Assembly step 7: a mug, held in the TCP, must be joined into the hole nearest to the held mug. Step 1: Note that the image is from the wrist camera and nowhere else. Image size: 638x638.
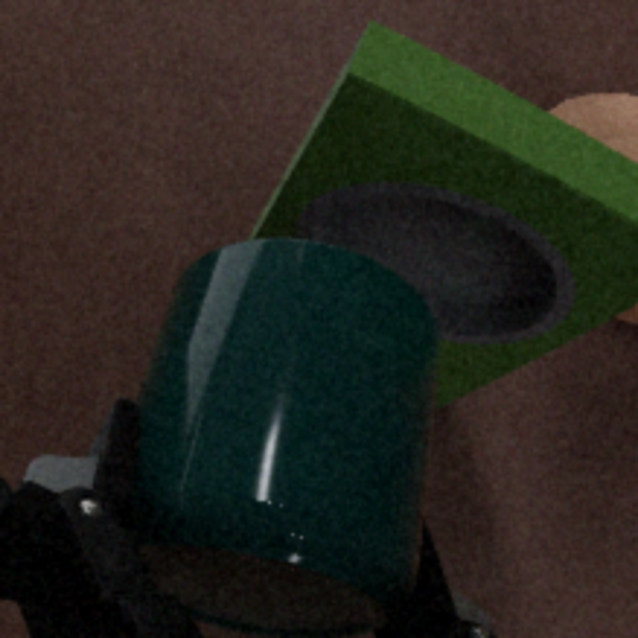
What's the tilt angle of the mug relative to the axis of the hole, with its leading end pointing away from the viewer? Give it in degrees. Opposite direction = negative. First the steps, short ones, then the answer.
If it were straight, the mug would be seen about 67° from end-on
It's seen about 53° from end-on
Its rear end leans 67 - 53 = 14° toward the viewer, so its leading end points away from the viewer
Answer: 14

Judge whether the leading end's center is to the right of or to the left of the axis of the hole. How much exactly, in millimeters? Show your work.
Leading end at (302, 333), hole at (431, 274)
Gap along the axis ≈ 37.5 mm
Pushed straight in, it lands at (344, 220)
Its miss has a component of 99.5 px to the left
Scale that way ≈ 3.4 px/mm
Offset = 99.5 / 3.4 = 29.3 mm
Answer: 29.3 mm left

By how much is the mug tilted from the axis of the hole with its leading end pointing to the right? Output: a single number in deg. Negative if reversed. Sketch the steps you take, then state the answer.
Leading end at (302, 333)
50 mm back along its center line: (267, 504)
If it were straight, that would be at (235, 510)
The difference has a component of 30.3 px to the right
At about 4.27 px/mm, that's 30.3 / 4.27 = 7.1 mm
Its rear end leans asin(7.1 / 50) = 8° that way, so its leading end points to the left
Answer: -8

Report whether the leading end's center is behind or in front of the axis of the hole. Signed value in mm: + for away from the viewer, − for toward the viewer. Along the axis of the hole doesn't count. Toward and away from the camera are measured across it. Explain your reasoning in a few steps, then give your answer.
Leading end at (302, 333), hole at (431, 274)
Gap along the axis ≈ 37.5 mm
Pushed straight in, it lands at (344, 220)
Its miss has a component of 24.6 px toward the viewer
Scale that way ≈ 1.74 px/mm
Offset = 24.6 / 1.74 = 14.1 mm
Answer: -14.1

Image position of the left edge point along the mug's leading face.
(170, 303)

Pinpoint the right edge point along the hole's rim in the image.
(549, 312)

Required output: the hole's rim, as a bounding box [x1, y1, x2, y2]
[312, 194, 556, 336]

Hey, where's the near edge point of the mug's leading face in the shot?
(319, 239)
